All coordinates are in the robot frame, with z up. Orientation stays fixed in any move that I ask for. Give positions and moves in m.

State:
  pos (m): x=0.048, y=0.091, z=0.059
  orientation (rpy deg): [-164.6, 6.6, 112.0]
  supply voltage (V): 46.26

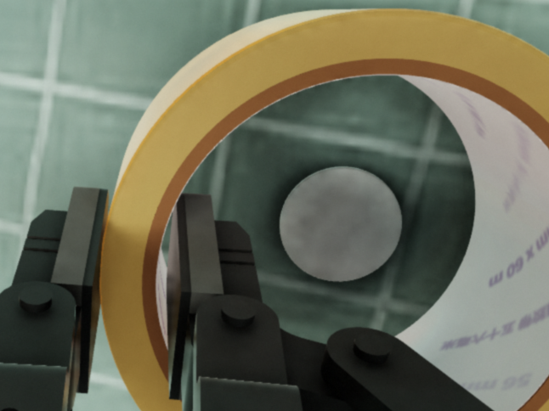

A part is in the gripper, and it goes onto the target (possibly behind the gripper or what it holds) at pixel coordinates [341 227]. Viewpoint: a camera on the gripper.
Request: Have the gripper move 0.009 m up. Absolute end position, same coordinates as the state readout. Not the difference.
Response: x=0.048, y=0.091, z=0.068
